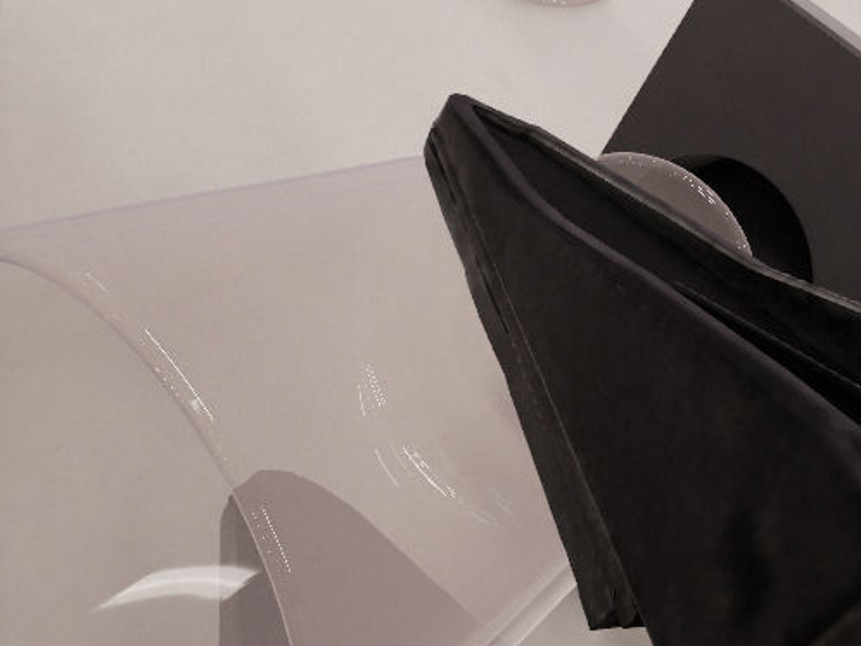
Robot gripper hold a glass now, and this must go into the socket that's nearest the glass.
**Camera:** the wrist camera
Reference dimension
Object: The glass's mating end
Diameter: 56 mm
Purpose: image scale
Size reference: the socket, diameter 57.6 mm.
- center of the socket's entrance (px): [699, 276]
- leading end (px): [637, 284]
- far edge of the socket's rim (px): [603, 288]
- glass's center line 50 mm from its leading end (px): [487, 363]
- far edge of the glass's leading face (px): [533, 299]
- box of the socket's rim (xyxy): [603, 154, 812, 398]
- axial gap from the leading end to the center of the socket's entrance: 2.57 cm
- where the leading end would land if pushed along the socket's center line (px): [700, 276]
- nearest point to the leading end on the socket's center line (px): [636, 284]

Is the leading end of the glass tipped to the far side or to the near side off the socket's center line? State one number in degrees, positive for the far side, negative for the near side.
5

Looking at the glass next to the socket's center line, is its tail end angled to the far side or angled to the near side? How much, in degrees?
near side, 5°

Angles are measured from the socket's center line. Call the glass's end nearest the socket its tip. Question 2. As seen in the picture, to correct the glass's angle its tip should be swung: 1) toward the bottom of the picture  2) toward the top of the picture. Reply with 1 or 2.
1
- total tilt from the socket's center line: 12°
